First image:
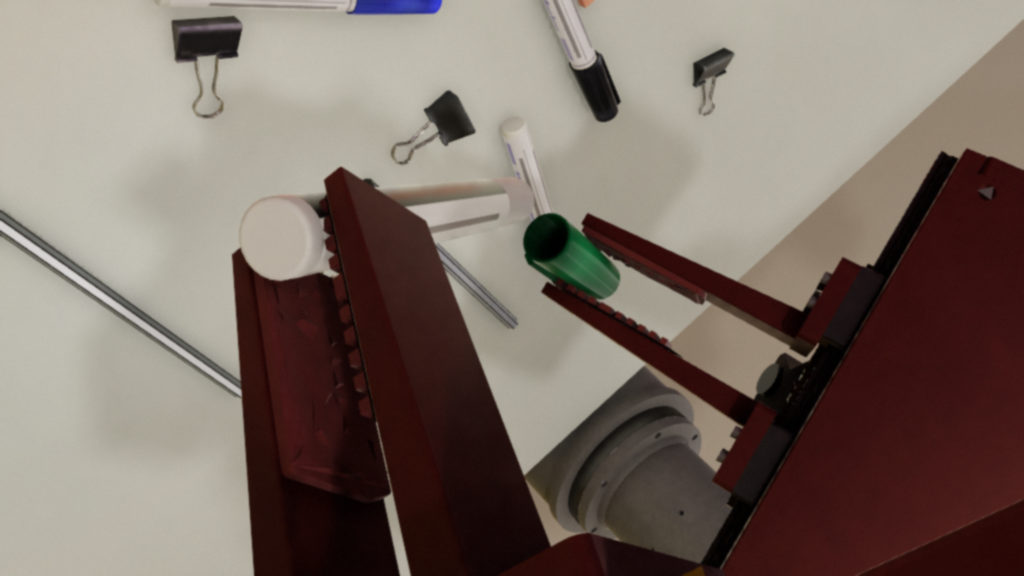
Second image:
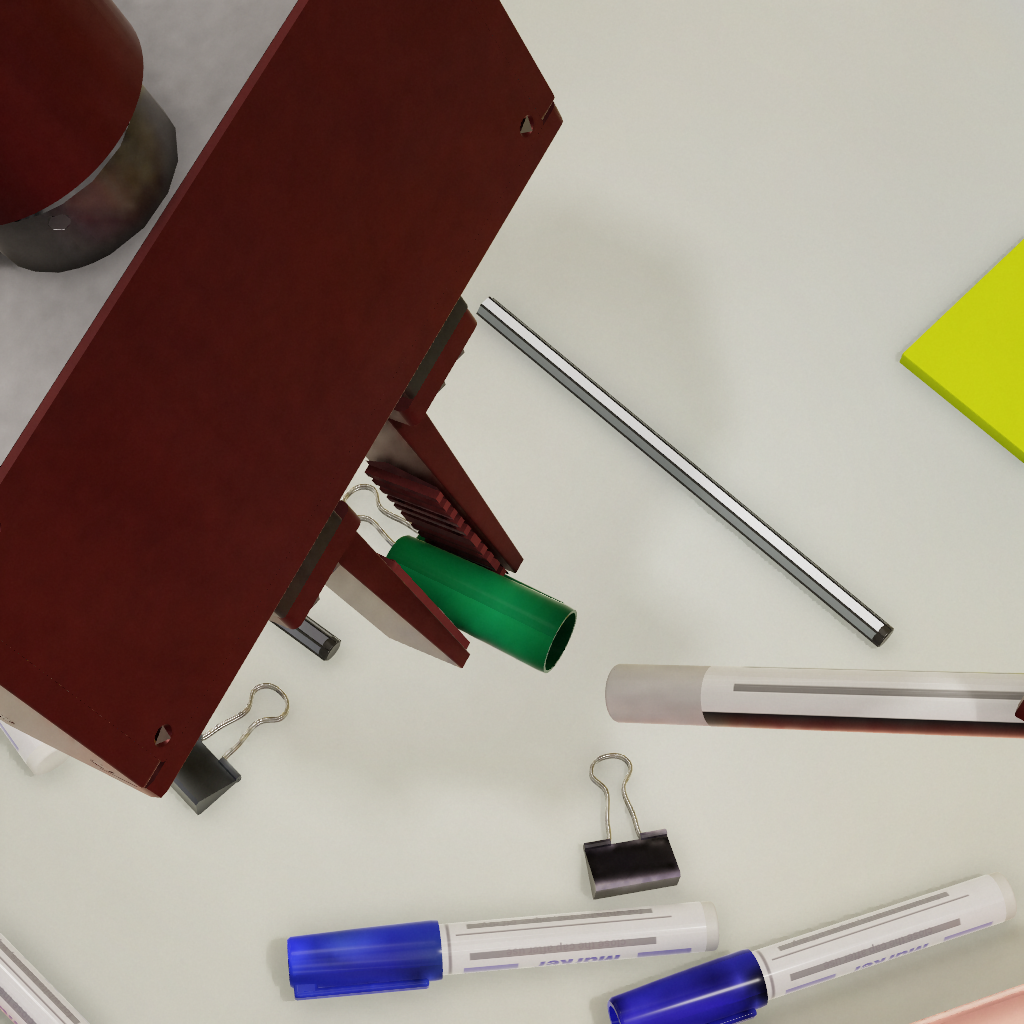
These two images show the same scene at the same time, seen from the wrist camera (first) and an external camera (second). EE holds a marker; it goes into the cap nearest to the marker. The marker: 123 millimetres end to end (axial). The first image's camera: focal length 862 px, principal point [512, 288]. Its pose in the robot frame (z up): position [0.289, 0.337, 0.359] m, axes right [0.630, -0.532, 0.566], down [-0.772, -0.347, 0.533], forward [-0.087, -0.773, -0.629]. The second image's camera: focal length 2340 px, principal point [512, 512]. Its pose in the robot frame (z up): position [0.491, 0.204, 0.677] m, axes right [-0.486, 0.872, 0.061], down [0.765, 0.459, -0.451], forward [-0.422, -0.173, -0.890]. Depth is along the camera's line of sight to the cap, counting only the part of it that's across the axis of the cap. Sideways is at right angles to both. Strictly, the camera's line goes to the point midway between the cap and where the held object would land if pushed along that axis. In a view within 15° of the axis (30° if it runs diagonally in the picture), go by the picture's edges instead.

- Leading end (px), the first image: [513, 200]
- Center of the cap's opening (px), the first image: [546, 237]
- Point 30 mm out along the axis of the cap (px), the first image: [497, 200]
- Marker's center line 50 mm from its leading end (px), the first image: [448, 210]
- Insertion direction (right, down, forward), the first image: [0.47, 0.29, 0.83]
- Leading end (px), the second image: [616, 692]
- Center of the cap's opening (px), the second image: [560, 641]
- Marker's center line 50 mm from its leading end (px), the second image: [823, 699]
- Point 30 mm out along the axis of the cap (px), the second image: [678, 699]
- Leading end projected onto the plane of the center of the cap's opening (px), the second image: [555, 663]
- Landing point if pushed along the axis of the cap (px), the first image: [537, 219]
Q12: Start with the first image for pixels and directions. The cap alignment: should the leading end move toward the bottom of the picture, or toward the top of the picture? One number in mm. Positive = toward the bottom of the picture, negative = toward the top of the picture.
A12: 2.6
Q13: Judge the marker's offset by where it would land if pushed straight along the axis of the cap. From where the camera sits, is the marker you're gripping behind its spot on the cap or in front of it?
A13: Behind
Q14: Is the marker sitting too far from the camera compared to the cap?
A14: Yes
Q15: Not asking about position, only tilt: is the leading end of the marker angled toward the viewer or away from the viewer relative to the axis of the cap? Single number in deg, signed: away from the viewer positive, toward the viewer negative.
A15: 24.7
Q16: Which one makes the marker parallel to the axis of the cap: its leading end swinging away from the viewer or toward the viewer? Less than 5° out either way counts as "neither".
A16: Toward
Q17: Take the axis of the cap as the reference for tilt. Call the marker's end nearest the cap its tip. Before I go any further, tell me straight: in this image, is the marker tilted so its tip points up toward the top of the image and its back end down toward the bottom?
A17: Yes
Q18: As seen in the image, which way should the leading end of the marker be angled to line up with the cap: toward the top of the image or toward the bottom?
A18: bottom
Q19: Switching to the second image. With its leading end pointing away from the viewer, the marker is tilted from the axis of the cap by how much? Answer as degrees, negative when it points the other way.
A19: 18.1
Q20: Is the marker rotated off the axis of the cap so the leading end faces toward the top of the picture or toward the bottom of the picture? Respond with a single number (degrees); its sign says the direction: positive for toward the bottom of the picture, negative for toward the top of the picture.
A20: 21.6
